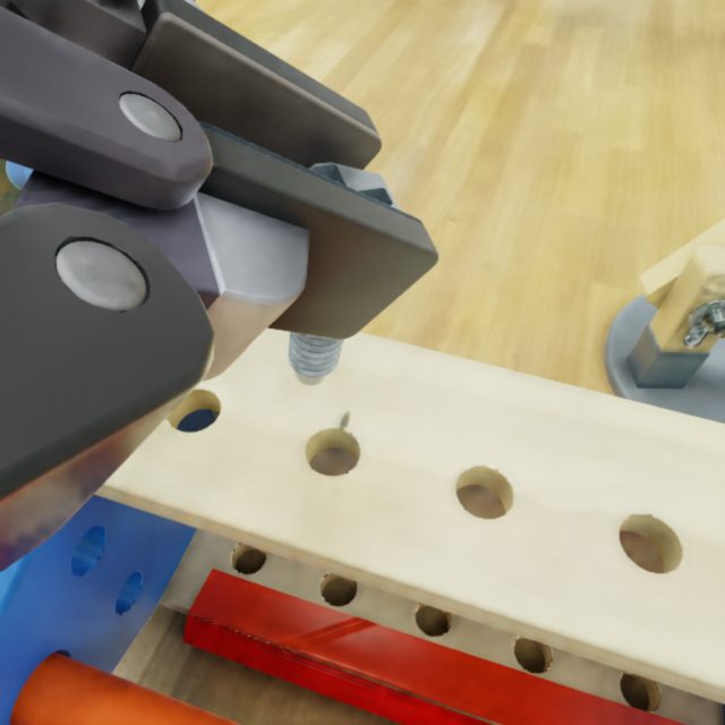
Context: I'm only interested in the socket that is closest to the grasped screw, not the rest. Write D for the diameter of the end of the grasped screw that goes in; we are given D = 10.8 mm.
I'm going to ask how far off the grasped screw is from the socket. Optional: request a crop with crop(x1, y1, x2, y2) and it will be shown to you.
crop(150, 290, 410, 550)
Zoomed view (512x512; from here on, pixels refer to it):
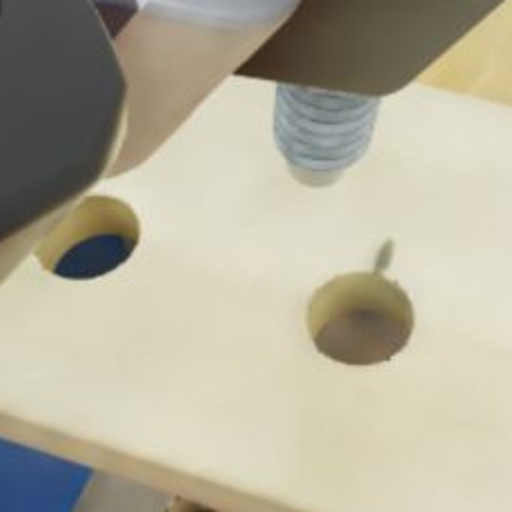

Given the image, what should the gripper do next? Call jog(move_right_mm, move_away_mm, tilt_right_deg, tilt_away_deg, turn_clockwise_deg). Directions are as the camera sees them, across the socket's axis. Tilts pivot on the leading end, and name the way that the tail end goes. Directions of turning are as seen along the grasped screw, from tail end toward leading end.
jog(4.4, -4.0, -8, 9, 0)
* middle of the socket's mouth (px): x=360, y=316
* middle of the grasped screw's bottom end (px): x=315, y=162
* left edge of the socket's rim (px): x=306, y=320
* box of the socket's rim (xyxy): [306, 271, 414, 365]
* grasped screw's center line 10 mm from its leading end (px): x=324, y=116
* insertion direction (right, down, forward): [-0.02, 0.64, 0.77]
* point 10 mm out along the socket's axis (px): x=359, y=275
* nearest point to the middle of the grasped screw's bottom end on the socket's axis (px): x=355, y=187
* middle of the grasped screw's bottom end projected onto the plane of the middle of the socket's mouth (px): x=326, y=293
